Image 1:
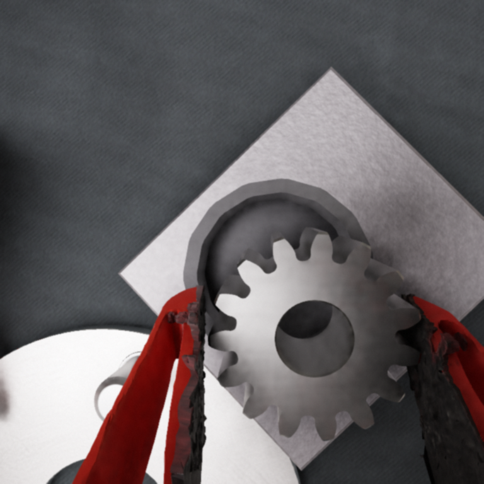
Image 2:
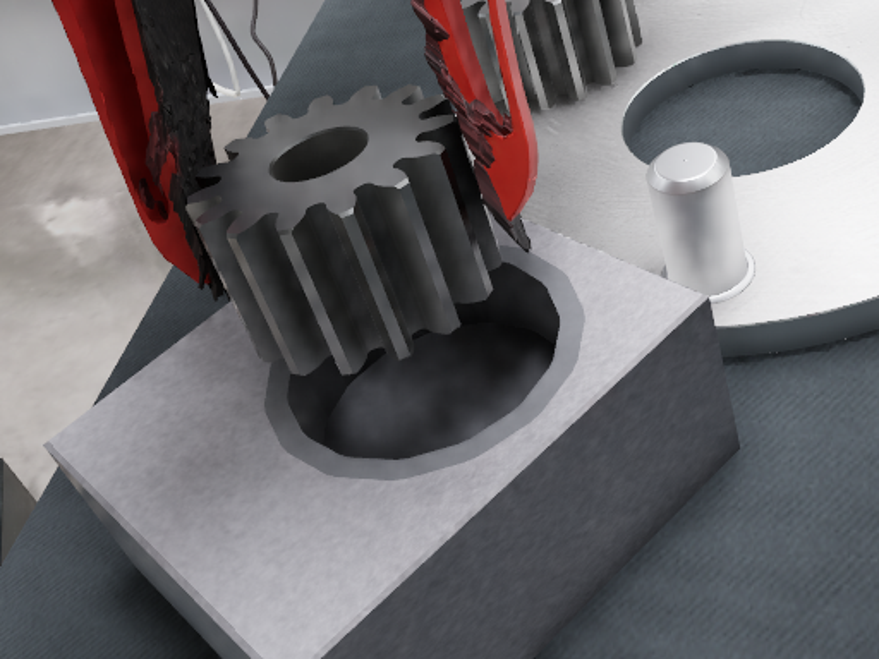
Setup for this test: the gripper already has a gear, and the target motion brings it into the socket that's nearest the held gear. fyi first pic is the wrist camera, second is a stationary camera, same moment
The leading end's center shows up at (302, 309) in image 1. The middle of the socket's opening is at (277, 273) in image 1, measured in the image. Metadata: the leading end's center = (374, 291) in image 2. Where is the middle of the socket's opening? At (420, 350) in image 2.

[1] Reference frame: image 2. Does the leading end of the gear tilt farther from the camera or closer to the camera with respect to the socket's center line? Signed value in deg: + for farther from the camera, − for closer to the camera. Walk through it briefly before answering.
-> If it were straight, the gear would be seen about 54° from end-on
It's seen about 59° from end-on
Its rear end leans 59 - 54 = 5° farther from the camera, so its leading end points closer to the camera
So: -5
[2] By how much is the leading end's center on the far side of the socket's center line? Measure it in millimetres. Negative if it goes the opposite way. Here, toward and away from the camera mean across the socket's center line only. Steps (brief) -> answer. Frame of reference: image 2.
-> Leading end at (374, 291), socket at (420, 350)
Gap along the axis ≈ 6.3 mm
Pushed straight in, it lands at (387, 320)
Its miss has a component of 41.2 px farther from the camera
Scale that way ≈ 3.93 px/mm
Offset = 41.2 / 3.93 = 10.5 mm
So: 10.5
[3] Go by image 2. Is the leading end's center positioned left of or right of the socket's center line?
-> left
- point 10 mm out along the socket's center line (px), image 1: (278, 275)
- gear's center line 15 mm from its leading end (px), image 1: (308, 325)
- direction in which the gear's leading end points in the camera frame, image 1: [0.05, -0.07, 1.00]
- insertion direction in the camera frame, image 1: [0.06, 0.03, 1.00]
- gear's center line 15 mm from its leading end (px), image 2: (342, 213)
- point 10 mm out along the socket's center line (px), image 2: (400, 303)
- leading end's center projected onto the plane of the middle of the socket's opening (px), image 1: (300, 306)
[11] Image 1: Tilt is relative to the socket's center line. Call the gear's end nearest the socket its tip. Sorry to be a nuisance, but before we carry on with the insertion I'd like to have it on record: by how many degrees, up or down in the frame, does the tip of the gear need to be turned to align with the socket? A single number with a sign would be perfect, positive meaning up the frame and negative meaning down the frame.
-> -6°
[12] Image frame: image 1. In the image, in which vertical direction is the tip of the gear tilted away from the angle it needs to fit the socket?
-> Up
